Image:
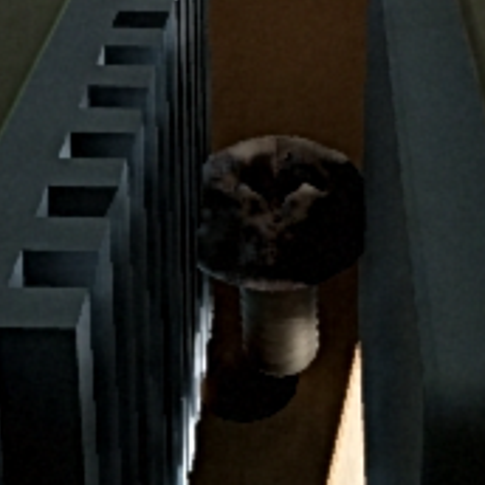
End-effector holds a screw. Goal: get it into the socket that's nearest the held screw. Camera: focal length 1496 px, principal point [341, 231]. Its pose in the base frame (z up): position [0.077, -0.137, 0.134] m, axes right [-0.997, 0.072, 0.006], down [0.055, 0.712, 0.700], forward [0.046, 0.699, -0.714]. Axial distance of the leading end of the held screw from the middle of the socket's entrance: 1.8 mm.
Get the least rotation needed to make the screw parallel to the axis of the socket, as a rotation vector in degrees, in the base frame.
[1, 0, 6]

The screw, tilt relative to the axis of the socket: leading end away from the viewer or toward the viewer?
Away

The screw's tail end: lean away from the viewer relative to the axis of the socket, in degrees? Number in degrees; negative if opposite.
-2

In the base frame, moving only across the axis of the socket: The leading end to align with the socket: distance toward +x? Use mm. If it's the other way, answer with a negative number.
2.0

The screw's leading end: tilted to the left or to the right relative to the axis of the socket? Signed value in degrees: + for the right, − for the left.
-6

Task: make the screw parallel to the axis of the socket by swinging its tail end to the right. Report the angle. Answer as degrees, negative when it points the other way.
-6
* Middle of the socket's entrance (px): [249, 382]
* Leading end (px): [280, 350]
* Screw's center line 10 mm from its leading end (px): [276, 225]
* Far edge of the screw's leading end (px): [274, 323]
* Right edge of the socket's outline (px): [298, 372]
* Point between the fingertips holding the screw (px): [279, 113]
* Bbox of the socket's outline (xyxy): [200, 345, 297, 421]
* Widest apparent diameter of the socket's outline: 100 px
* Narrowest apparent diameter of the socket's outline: 75 px
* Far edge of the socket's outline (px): [242, 346]
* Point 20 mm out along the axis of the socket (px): [189, 115]
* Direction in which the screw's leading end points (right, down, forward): [-0.01, 0.70, 0.71]
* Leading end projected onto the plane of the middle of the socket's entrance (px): [284, 370]
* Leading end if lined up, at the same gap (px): [244, 362]
